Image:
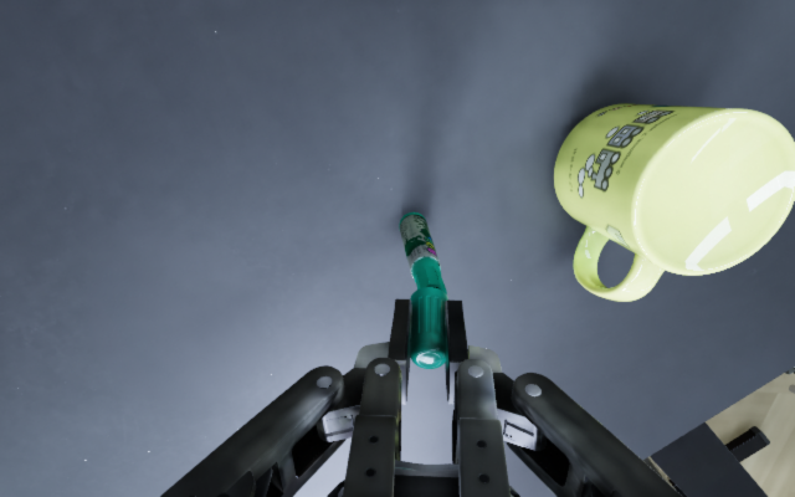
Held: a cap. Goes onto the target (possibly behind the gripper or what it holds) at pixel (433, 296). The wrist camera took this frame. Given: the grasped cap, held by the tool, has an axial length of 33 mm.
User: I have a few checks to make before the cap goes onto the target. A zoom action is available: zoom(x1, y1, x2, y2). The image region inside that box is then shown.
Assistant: zoom(380, 250, 510, 380)
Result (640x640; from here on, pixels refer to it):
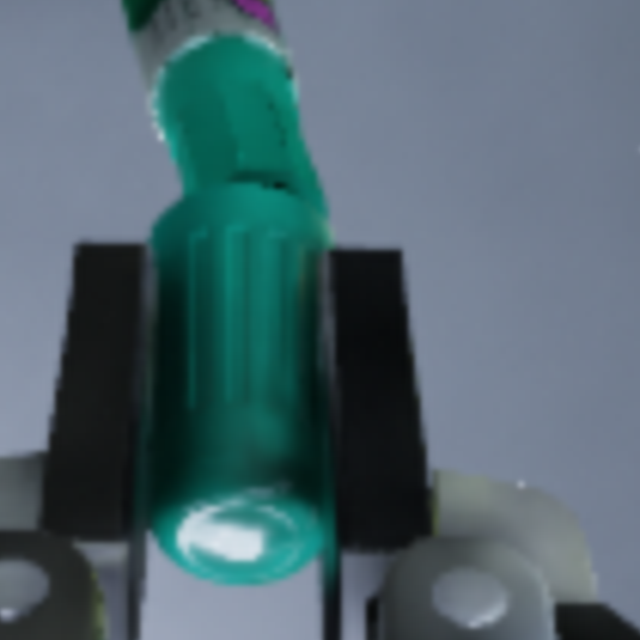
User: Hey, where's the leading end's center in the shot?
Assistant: [241, 250]
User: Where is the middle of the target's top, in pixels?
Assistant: [262, 227]
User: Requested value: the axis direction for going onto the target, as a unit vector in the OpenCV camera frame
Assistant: [-0.05, -0.34, 0.94]
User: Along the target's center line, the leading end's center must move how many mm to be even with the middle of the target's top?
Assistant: 5 mm
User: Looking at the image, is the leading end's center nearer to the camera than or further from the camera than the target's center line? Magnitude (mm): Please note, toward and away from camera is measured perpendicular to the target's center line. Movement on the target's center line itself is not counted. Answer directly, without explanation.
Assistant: 1 mm nearer
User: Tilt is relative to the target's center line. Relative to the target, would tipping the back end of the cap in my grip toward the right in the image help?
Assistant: Yes
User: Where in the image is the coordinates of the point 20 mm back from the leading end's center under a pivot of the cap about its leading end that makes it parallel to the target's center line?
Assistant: [270, 362]
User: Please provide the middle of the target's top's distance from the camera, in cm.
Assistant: 19.2 cm
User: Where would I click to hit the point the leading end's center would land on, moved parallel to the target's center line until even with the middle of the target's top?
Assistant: [235, 225]
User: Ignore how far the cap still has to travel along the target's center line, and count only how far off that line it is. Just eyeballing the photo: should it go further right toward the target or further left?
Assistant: It should go further right.
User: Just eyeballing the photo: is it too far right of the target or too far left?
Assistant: It's too far left.
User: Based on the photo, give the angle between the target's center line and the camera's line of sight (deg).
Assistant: 27.6
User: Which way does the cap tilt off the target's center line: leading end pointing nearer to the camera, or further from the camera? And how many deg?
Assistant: 14.4° nearer
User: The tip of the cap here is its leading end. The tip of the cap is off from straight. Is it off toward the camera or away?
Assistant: toward
